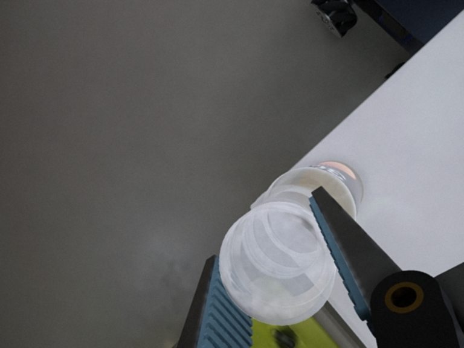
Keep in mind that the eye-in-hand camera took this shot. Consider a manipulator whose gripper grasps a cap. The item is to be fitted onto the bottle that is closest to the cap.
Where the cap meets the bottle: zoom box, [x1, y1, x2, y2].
[200, 150, 370, 320]
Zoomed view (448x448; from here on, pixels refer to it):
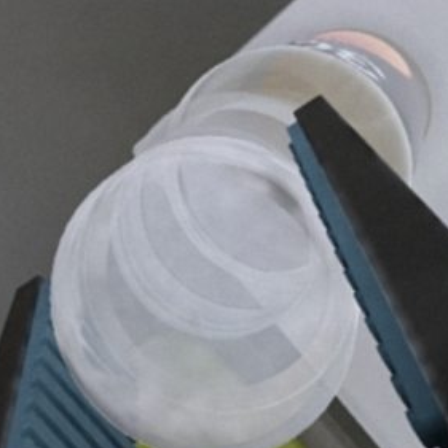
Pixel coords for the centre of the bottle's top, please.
(210,233)
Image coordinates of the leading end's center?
(213,274)
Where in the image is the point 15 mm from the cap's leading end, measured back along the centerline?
(199,298)
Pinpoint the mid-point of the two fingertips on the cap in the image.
(205,258)
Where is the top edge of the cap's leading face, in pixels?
(218,135)
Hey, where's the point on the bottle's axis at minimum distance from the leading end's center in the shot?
(199,243)
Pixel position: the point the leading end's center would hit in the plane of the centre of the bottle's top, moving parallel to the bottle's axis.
(224,262)
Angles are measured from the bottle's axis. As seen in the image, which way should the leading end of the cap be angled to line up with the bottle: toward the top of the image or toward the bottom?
top
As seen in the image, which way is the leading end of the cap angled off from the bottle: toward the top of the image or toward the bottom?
bottom
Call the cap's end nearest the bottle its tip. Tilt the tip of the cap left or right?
Right
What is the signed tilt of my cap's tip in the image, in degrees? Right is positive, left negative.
-8°
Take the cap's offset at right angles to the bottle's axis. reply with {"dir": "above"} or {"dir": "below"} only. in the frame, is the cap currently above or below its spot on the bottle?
{"dir": "below"}
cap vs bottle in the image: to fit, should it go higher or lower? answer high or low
high
